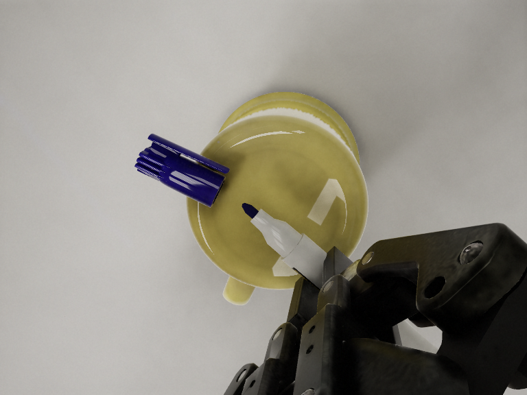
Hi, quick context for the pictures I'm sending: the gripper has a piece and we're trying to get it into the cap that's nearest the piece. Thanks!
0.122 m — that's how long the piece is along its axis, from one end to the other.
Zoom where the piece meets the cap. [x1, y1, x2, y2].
[180, 140, 300, 260]
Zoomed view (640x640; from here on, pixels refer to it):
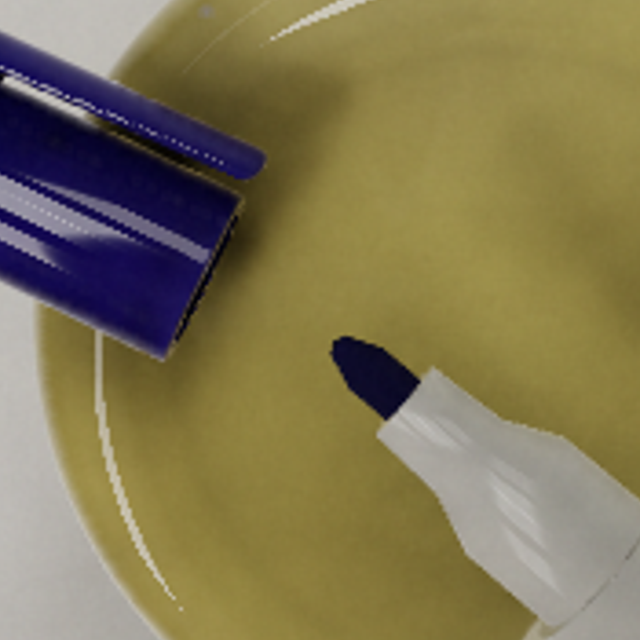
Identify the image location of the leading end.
(333, 340)
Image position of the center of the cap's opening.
(205, 279)
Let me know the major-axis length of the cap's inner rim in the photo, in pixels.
156 px
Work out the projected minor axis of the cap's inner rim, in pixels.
7 px
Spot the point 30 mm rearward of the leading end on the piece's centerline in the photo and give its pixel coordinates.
(613, 578)
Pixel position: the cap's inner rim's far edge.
(208, 280)
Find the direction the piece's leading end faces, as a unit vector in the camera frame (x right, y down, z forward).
[-0.76, -0.65, -0.06]
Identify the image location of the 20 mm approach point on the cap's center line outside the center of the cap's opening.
(418, 381)
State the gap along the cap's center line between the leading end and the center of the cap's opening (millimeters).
11.8 mm
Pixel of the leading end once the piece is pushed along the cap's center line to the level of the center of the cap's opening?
(201, 277)
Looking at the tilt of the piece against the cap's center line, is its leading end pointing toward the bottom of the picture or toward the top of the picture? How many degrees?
Up, 15°
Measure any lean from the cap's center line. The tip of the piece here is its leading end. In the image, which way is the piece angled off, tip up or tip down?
Tip up
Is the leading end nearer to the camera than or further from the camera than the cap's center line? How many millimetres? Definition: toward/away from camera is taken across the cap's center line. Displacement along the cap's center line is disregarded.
Unclear from this view: somewhere between 18.0 mm nearer and 11.0 mm further. A closer look or another angle would help.
